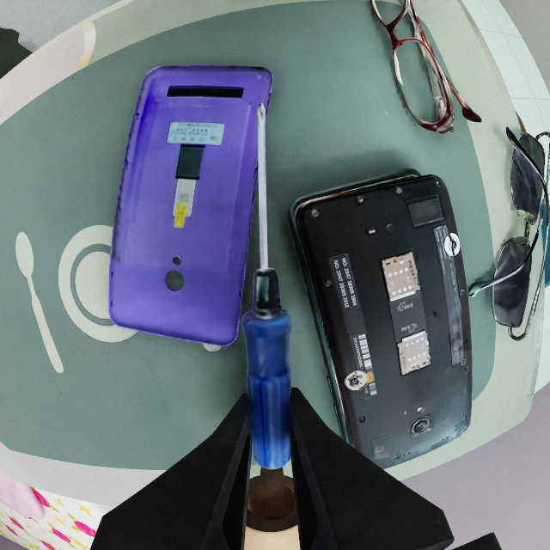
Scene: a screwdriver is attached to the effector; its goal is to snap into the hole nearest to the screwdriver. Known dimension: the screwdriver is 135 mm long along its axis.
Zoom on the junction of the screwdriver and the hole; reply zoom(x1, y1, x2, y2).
zoom(160, 290, 410, 540)
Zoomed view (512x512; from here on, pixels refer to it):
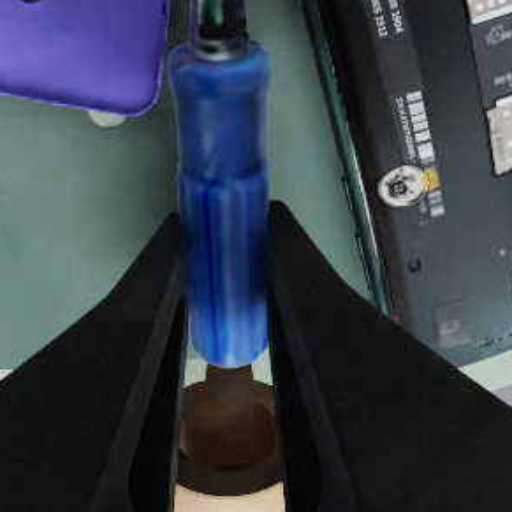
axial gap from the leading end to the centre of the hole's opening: 11.5 mm
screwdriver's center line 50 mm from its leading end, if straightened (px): [221, 143]
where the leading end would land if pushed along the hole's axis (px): [231, 380]
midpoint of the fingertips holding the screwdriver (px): [226, 229]
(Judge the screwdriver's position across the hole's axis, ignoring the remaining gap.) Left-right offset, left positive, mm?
-1.3 mm
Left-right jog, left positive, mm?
1.3 mm
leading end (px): [230, 346]
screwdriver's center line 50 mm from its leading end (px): [221, 154]
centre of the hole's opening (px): [228, 432]
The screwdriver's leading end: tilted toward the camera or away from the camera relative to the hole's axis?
away
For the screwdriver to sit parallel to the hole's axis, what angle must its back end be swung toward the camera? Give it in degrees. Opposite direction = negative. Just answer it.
-5
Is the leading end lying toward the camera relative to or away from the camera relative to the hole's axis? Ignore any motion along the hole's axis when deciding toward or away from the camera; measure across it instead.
away
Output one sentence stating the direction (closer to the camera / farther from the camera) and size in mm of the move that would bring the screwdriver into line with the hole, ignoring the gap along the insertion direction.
Move it 15.6 mm closer to the camera.
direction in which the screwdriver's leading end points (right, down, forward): [0.02, 0.97, 0.23]
